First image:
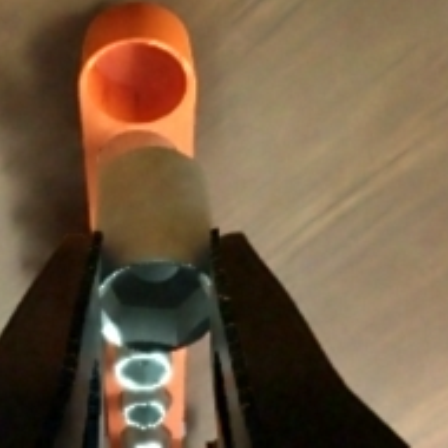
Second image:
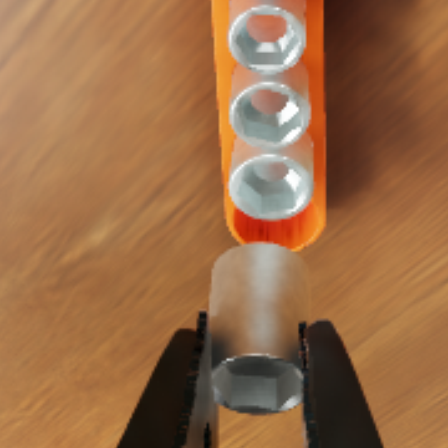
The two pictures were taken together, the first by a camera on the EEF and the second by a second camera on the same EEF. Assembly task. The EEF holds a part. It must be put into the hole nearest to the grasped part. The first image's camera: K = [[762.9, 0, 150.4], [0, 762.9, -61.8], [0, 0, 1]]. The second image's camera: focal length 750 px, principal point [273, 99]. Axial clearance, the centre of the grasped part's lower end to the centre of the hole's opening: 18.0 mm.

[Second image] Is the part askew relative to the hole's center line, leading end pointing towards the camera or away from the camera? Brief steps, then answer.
Leading end at [260, 273]
20 mm back along its center line: [257, 384]
If it were straight, that would be at [256, 377]
The difference has a component of 7.1 px away from the camera
At about 4.5 px/mm, that's 7.1 / 4.5 = 1.6 mm
Its back end leans asin(1.6 / 20) = 5° that way, so its leading end points towards the camera
=> Towards

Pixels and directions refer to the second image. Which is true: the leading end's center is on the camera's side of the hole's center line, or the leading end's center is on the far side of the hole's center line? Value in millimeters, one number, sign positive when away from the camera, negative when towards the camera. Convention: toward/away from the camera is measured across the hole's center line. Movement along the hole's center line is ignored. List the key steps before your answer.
The second image: leading end at [260, 273], hole at [276, 220]
The first image: leading end at [153, 189], hole at [136, 84]
Let g be the gap along the axis, d the offset away from the second image's camera, and s the offset to the right in the second image
s ≈ -2.4 mm
In the second image it looks 8.5 mm out along the axis: 0.67 g + 0.74 d + 0.01 s = 8.5
In the first image it looks 14.7 mm out along the axis: 0.61 g - 0.79 d - 0.03 s = 14.7
Solving: g = 17.9 mm, d = -4.7 mm
=> -4.7
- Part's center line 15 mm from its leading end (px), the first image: [156, 271]
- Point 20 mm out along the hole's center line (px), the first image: [137, 174]
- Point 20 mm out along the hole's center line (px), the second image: [274, 302]
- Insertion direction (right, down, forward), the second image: [0.01, -0.54, 0.84]
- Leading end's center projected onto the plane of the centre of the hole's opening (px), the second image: [263, 201]
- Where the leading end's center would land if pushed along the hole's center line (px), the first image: [150, 108]

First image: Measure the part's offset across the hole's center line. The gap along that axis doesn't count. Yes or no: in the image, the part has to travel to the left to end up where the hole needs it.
Yes

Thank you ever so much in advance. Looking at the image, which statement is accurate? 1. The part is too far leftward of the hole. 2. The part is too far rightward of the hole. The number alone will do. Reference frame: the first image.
2
